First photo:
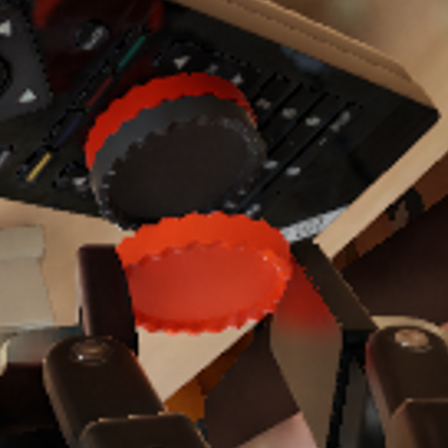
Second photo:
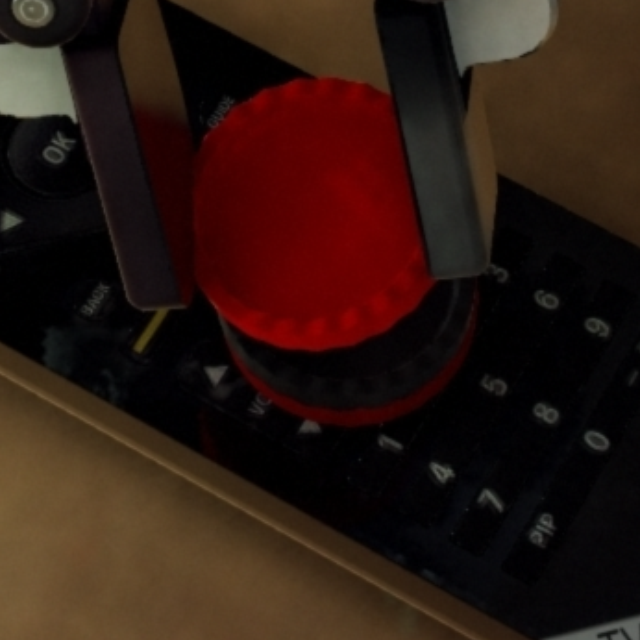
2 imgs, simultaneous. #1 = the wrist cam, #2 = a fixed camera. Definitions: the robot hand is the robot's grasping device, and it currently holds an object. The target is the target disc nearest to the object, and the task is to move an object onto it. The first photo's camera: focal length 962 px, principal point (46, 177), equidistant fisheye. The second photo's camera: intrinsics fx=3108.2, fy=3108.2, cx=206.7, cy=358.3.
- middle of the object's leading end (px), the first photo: (197, 262)
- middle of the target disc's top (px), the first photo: (183, 180)
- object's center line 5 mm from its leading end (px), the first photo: (200, 287)
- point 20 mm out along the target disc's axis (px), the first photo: (220, 267)
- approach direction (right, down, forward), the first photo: [-0.24, -0.75, 0.62]
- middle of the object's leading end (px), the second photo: (322, 222)
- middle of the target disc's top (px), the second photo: (345, 272)
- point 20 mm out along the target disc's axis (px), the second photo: (348, 206)
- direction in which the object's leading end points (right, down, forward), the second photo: [0.24, 0.30, 0.92]
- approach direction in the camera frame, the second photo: [0.02, 0.37, 0.93]
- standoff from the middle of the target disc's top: 17.5 mm
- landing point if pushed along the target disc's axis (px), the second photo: (320, 280)
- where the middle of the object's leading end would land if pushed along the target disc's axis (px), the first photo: (167, 186)
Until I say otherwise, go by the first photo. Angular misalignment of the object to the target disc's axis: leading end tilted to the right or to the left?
right
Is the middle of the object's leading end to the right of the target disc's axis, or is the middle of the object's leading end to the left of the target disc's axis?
left
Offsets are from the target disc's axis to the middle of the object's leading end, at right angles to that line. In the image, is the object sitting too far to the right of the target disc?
No
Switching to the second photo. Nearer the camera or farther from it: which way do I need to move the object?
Farther from it.
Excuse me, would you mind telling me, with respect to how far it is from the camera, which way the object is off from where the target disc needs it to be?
Too near the camera
